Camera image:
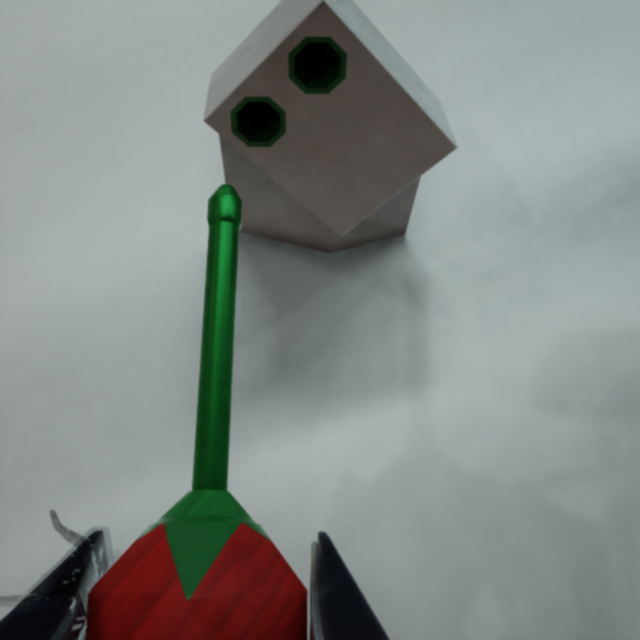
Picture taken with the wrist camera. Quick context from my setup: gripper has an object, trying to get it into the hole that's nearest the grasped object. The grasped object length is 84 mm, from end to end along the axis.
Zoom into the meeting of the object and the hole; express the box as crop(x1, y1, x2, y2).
crop(10, 20, 370, 380)
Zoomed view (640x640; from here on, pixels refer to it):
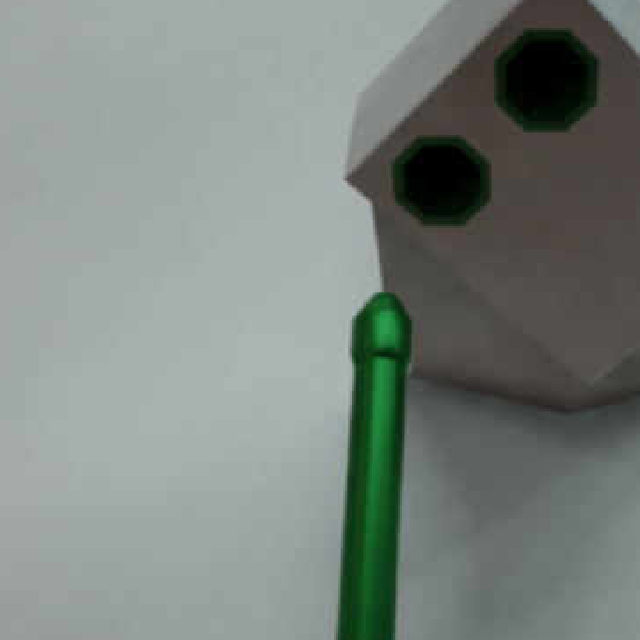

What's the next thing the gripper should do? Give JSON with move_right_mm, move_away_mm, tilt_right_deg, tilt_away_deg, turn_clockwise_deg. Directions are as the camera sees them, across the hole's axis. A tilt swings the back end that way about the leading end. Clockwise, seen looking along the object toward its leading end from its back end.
{"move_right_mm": 5.3, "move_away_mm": 0.4, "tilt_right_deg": -2, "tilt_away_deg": -24, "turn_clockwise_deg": 0}

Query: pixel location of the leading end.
(385, 297)

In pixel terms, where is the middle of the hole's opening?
(441, 182)

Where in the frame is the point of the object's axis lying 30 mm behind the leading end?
(370, 568)

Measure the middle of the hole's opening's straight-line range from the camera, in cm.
14.7 cm

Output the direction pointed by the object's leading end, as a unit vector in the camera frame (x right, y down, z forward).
[-0.01, -0.93, 0.36]

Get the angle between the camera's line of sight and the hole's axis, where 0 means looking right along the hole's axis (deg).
28°

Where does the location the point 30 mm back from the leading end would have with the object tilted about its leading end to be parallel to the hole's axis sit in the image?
(364, 492)

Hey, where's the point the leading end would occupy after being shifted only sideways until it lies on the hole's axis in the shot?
(435, 305)

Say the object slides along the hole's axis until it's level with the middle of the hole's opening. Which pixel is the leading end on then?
(398, 173)
